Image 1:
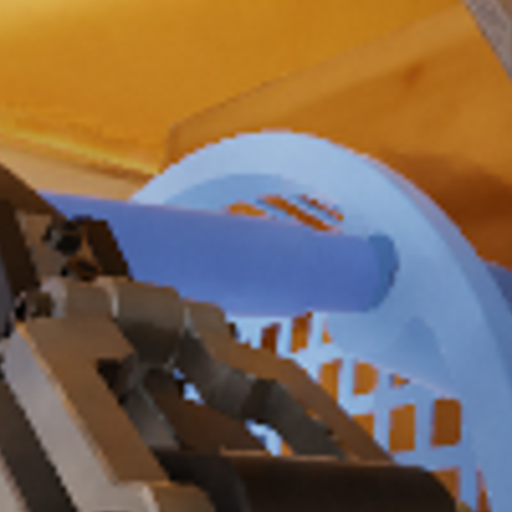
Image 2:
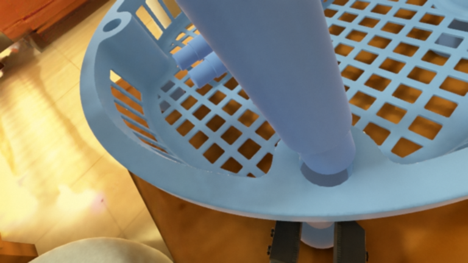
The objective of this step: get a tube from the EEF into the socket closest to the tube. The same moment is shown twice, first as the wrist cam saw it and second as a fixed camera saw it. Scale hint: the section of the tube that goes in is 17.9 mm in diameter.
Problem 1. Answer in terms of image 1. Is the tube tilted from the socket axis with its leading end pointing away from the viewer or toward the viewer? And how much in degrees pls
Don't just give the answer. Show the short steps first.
If it were straight, the tube would be seen about 56° from end-on
It's seen about 44° from end-on
Its back end leans 56 - 44 = 12° toward the viewer, so its leading end points away from the viewer
=> 12° away

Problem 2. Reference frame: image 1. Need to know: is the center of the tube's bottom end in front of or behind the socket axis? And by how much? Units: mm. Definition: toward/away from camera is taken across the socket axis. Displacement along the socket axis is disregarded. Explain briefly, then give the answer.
Image 1: leading end at (353, 273), socket at (371, 272)
Image 2: leading end at (328, 152), socket at (324, 162)
Let g be the gap along the axis, d the offset away from image 1's camera, and s the offset downward in image 1
s ≈ 1.5 mm
In image 1 it looks 4.0 mm out along the axis: 0.82 g + 0.57 d = 4.0
In image 2 it looks 0.7 mm across the axis (right is positive): 0.77 d - 0.64 s = 0.7
Solving: g = 3.4 mm, d = 2.2 mm
=> 2.2 mm behind

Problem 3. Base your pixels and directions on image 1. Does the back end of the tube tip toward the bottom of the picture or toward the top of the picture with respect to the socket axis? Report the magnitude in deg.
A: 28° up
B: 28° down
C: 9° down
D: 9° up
C
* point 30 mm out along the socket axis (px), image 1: (262, 238)
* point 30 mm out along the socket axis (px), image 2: (331, 115)
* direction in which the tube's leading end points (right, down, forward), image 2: [0.52, 0.51, 0.69]
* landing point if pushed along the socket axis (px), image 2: (327, 156)
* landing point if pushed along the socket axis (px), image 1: (364, 277)
